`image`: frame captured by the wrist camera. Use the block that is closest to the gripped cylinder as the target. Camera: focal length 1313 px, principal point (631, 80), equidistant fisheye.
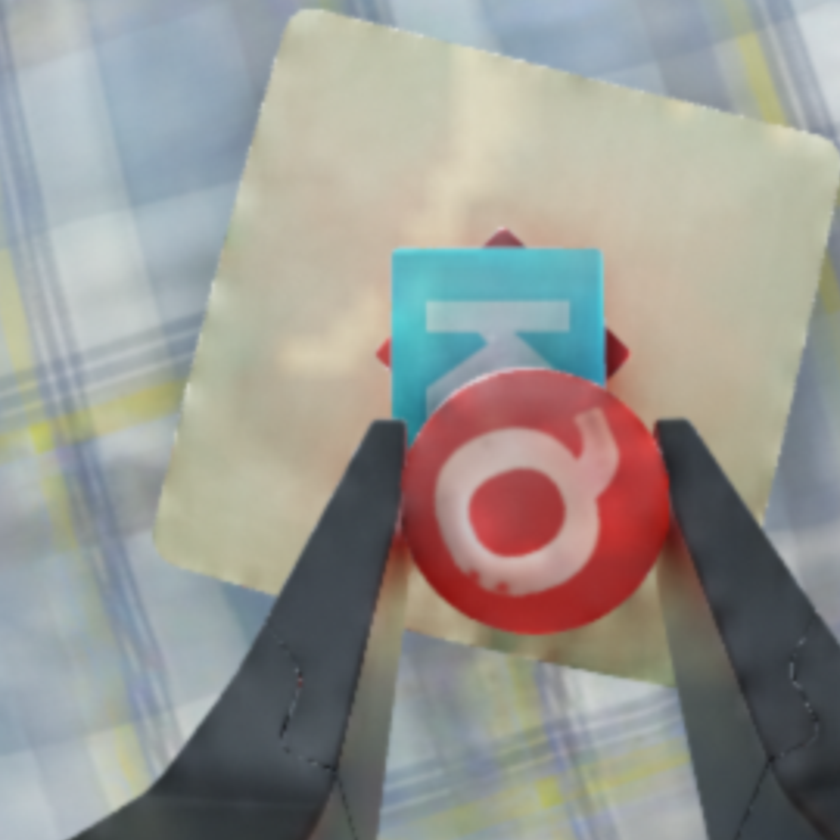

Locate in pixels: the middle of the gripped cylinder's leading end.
(526, 480)
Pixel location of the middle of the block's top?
(498, 355)
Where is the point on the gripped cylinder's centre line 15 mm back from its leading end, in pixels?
(531, 492)
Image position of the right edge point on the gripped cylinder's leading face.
(641, 479)
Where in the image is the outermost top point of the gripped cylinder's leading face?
(527, 366)
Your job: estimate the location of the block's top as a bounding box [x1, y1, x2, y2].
[389, 246, 608, 463]
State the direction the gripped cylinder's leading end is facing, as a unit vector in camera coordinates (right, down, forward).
[-0.11, 0.21, 0.97]
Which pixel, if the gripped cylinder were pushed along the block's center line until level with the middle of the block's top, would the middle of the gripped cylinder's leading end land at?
(526, 478)
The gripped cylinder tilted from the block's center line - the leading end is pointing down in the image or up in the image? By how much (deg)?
0 degrees
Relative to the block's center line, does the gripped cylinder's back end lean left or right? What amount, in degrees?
0 degrees
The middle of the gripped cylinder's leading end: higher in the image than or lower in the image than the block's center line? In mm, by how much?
16.8 mm lower
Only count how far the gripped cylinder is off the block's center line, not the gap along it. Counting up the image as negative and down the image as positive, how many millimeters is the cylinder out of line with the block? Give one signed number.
+16.8 mm
